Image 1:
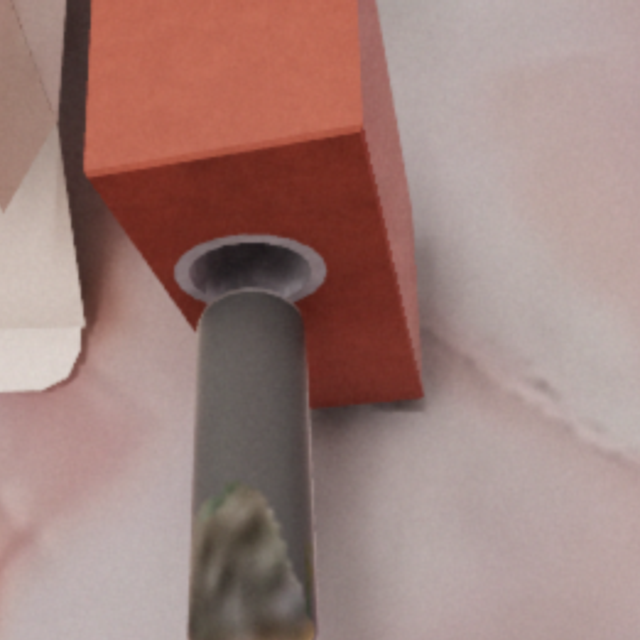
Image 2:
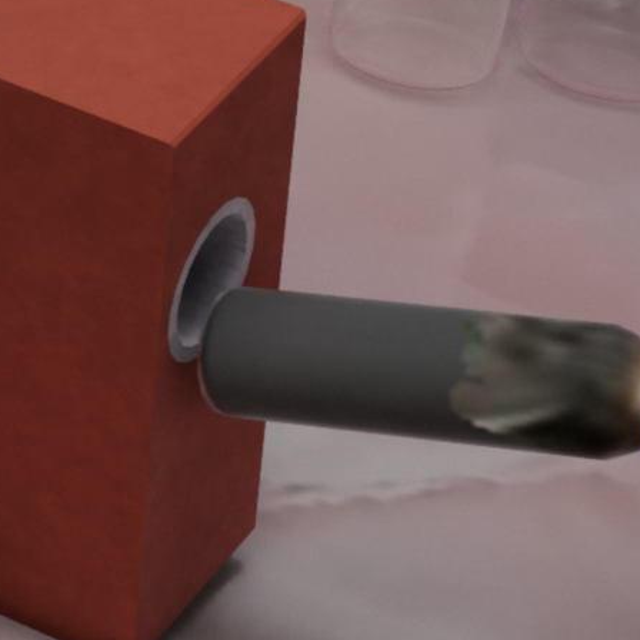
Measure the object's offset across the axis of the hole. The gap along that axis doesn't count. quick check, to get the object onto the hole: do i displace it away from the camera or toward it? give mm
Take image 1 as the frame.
toward the camera, 8 mm
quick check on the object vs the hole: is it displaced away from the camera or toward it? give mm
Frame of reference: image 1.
away from the camera, 8 mm
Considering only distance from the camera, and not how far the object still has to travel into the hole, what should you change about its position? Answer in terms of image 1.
Move it closer to the camera
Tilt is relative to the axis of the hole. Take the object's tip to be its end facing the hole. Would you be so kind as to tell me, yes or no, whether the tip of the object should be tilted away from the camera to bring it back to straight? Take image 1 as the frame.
No
